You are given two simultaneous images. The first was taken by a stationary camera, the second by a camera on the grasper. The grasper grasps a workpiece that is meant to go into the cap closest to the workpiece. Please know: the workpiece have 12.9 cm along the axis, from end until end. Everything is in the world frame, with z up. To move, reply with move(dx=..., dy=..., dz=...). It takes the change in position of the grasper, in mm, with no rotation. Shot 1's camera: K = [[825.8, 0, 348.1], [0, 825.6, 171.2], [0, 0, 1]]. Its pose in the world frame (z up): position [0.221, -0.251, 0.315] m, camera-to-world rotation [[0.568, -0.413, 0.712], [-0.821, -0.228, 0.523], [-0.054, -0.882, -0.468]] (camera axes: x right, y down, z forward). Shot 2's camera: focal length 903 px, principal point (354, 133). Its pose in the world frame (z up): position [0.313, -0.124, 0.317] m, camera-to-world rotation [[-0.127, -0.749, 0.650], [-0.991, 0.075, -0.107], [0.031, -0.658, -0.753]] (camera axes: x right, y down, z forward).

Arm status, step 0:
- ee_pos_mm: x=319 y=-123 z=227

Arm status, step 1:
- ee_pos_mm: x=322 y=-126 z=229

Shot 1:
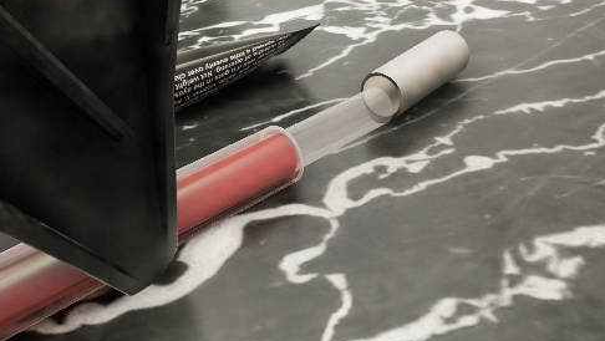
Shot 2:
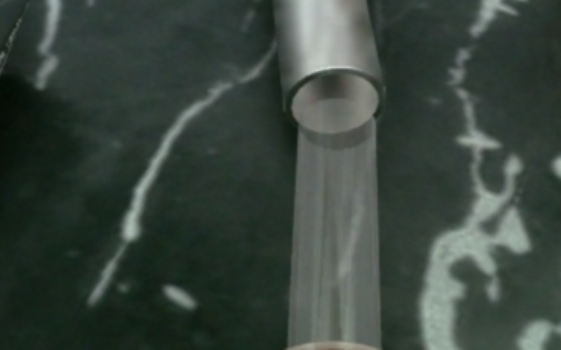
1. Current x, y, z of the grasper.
x=322 y=-126 z=229
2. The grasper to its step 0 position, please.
move(dx=-3, dy=3, dz=-2)
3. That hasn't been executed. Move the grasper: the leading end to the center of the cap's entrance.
move(dx=2, dy=0, dz=2)
